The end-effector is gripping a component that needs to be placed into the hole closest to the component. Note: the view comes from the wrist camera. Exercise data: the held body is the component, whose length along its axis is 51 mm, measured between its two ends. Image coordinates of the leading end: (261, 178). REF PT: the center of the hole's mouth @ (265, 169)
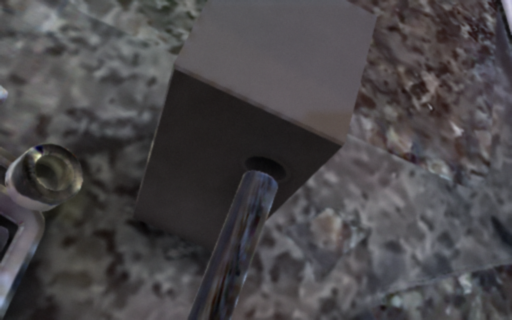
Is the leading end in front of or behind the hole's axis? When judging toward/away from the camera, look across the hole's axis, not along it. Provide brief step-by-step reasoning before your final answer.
Leading end at (261, 178), hole at (265, 169)
Gap along the axis ≈ 0.9 mm
Pushed straight in, it lands at (263, 174)
Its miss has a component of 5.9 px away from the viewer
Scale that way ≈ 2.51 px/mm
Offset = 5.9 / 2.51 = 2.4 mm
So: Behind

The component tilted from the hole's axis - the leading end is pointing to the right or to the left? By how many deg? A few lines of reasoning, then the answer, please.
Leading end at (261, 178)
20 mm back along its center line: (225, 275)
If it were straight, that would be at (228, 273)
The difference has a component of 2.6 px to the left
At about 5.66 px/mm, that's 2.6 / 5.66 = 0.5 mm
Its tail end leans asin(0.5 / 20) = 1° that way, so its leading end points to the right
So: Right, 1°

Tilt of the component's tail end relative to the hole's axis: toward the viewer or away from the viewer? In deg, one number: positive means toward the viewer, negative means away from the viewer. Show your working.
If it were straight, the component would be seen about 62° from end-on
It's seen about 68° from end-on
Its tail end leans 68 - 62 = 6° away from the viewer, so its leading end points toward the viewer
So: -6
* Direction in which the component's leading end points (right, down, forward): [0.33, -0.85, 0.41]
